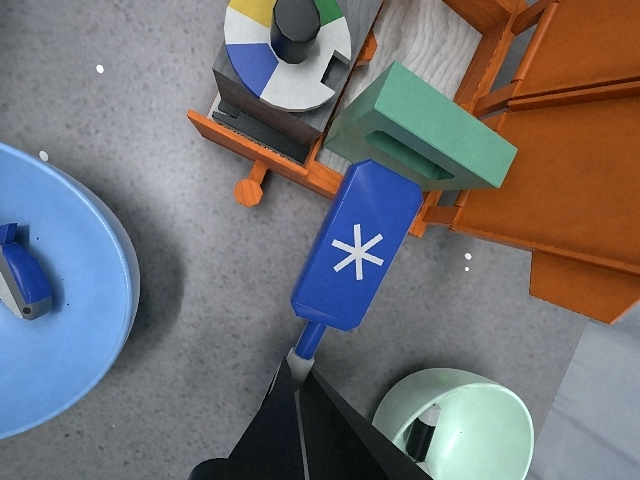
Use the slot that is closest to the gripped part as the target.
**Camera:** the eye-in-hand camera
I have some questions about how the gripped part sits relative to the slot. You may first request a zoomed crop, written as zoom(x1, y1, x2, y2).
zoom(160, 70, 550, 460)
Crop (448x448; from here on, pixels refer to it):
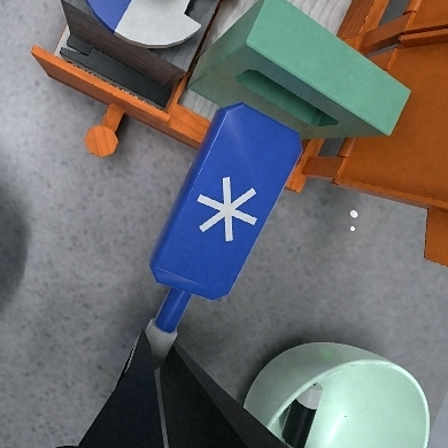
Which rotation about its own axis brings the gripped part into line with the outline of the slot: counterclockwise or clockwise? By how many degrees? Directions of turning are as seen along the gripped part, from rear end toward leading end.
2° clockwise
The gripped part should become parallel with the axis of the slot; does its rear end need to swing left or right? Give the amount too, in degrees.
2° right
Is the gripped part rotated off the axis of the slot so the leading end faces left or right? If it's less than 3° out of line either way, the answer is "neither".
neither
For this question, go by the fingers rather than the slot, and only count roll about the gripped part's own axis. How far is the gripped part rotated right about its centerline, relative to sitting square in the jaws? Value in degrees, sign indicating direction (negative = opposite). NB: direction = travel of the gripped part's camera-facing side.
-2
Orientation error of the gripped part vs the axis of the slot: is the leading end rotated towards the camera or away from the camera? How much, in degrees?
6° towards
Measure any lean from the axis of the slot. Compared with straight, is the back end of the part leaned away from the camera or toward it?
Away from the camera
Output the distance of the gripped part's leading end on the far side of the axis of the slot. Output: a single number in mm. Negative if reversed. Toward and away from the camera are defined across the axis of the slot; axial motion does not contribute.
1.6
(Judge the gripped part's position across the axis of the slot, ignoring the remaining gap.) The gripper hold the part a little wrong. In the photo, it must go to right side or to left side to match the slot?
Right side
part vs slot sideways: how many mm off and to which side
4.5 mm, left
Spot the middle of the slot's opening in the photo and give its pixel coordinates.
x=286, y=100
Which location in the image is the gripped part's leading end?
x=266, y=117
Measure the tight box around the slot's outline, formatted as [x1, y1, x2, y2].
[231, 67, 342, 127]
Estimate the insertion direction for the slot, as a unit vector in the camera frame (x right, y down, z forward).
[0.41, -0.91, -0.03]
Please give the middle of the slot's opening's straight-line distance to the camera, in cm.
14.1 cm
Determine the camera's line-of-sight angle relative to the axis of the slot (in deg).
69
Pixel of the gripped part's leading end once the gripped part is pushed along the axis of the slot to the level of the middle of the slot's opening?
x=275, y=98
